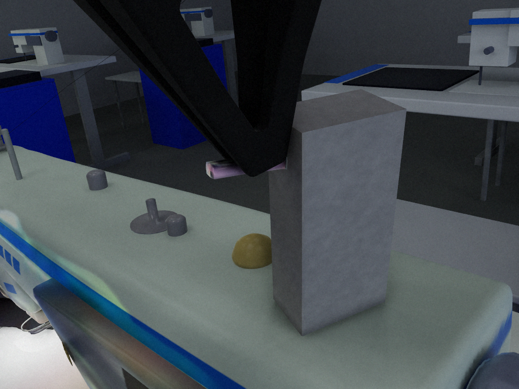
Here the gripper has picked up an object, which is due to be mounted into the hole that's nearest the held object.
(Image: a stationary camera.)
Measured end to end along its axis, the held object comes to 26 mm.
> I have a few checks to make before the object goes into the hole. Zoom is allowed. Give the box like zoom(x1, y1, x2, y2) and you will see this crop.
zoom(210, 120, 330, 240)
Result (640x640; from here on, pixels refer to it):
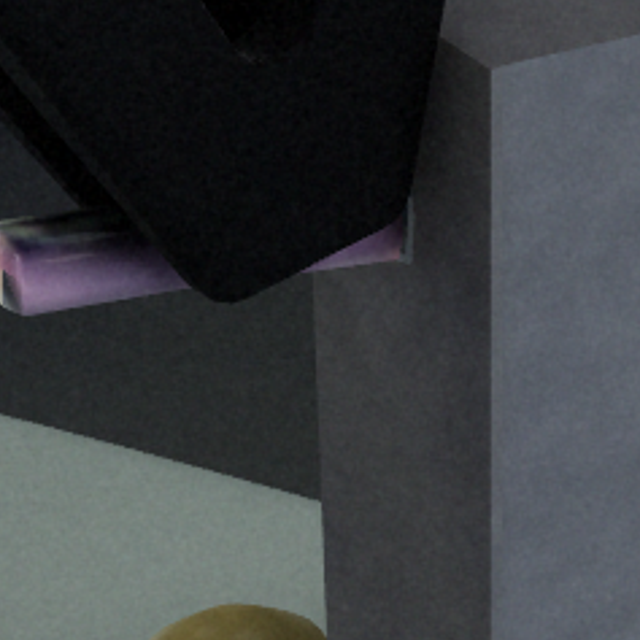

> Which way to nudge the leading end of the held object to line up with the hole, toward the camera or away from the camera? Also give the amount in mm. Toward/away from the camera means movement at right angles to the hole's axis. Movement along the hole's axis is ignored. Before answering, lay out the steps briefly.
Leading end at (380,214), hole at (370,192)
Gap along the axis ≈ 0.9 mm
Pushed straight in, it lands at (393,211)
Its miss has a component of 17.9 px toward the camera
Scale that way ≈ 6.26 px/mm
Offset = 17.9 / 6.26 = 2.9 mm
=> 2.9 mm away

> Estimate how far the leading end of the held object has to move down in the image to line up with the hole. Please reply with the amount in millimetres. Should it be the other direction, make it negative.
-1.6

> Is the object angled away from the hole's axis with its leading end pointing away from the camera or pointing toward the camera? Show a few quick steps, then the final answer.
If it were straight, the object would be seen about 66° from end-on
It's seen about 63° from end-on
Its tail end leans 66 - 63 = 3° toward the camera, so its leading end points away from the camera
=> Away

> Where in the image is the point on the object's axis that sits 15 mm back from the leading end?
(167,245)

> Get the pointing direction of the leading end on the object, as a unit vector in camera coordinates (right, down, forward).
[0.90, -0.16, 0.40]

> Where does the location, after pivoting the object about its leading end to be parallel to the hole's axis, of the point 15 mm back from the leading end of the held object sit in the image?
(167,267)
